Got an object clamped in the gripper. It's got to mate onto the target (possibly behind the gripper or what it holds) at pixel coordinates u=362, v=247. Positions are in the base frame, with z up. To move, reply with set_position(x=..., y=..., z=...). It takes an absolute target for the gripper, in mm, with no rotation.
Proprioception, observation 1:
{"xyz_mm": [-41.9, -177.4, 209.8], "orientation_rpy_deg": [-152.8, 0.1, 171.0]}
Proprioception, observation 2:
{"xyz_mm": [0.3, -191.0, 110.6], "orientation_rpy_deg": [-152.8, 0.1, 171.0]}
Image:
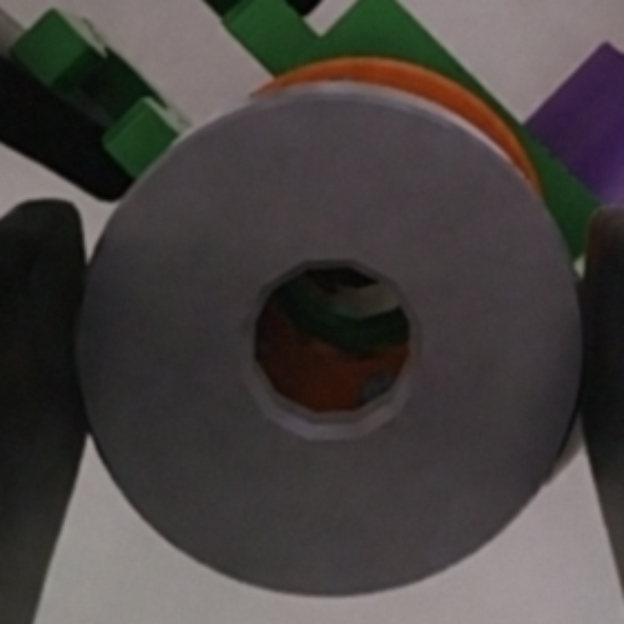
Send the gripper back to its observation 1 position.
set_position(x=-41.9, y=-177.4, z=209.8)
